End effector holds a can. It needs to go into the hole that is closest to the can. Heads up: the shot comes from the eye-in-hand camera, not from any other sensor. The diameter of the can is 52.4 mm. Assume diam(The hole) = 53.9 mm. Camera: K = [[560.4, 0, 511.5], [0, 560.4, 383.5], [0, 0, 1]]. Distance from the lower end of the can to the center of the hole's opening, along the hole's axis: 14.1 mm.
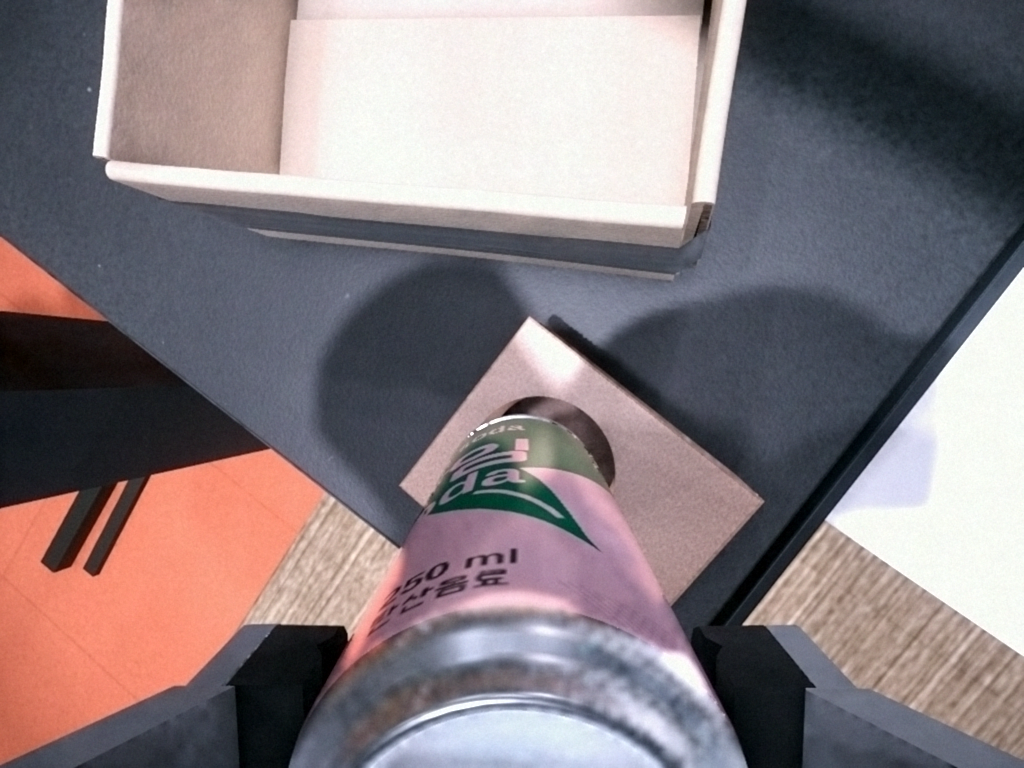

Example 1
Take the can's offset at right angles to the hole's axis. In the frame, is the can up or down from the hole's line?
It's down from the line in the frame.

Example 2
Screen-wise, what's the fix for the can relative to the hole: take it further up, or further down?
Take it further up on the screen.

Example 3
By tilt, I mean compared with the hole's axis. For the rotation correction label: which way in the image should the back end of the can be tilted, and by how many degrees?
Left, 10°

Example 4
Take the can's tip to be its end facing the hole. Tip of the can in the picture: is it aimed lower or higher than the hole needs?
higher

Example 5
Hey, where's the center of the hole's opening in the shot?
(538, 471)

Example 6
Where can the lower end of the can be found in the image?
(521, 490)

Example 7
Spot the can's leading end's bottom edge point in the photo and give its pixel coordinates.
(521, 564)

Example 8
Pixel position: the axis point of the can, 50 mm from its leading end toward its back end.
(521, 549)

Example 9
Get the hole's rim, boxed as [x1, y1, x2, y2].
[466, 396, 614, 546]

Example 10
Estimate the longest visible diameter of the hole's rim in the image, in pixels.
152 px

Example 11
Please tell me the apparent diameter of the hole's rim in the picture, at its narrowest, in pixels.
146 px

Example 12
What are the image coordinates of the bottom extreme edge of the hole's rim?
(538, 546)

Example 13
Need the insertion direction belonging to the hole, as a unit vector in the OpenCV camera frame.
[0.19, -0.02, 0.98]

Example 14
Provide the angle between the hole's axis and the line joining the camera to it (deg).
13°

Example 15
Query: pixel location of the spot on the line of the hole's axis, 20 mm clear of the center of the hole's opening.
(529, 482)

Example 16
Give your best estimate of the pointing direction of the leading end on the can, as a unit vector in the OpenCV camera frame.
[0.02, -0.11, 0.99]

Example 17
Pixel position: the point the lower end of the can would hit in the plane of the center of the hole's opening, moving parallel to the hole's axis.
(528, 482)
